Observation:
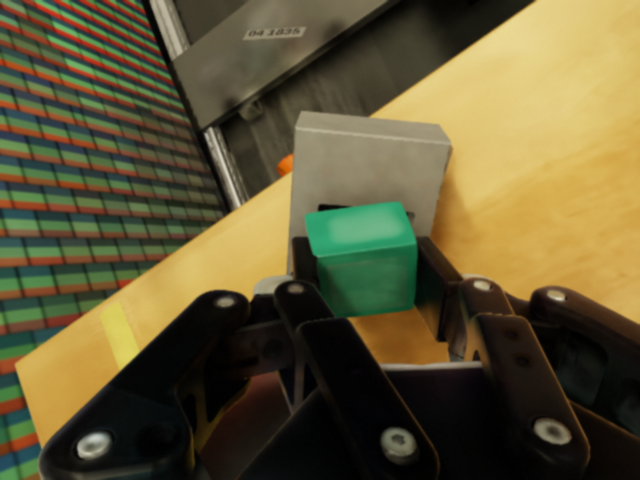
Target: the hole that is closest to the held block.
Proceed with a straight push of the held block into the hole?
No. Tilt the held block's rear end 6.3° left and 13.3° closer to the camera, pivoting on its leading end. Turn it 10.5° clockwise, as seen from its rear end. Shift the held block 2.5 mm right and 10.9 mm farther from the camera. Then guide it straight in.
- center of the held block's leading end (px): (354, 240)
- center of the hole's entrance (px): (361, 247)
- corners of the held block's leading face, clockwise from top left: (303, 211), (401, 199), (399, 266), (313, 276)
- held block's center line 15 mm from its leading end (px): (359, 268)
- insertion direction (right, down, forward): [0.05, -0.47, 0.88]
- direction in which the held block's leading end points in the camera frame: [-0.07, -0.66, 0.75]
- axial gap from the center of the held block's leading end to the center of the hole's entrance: 13.9 mm
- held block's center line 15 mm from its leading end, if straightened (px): (355, 260)
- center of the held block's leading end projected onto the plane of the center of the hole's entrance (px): (354, 224)
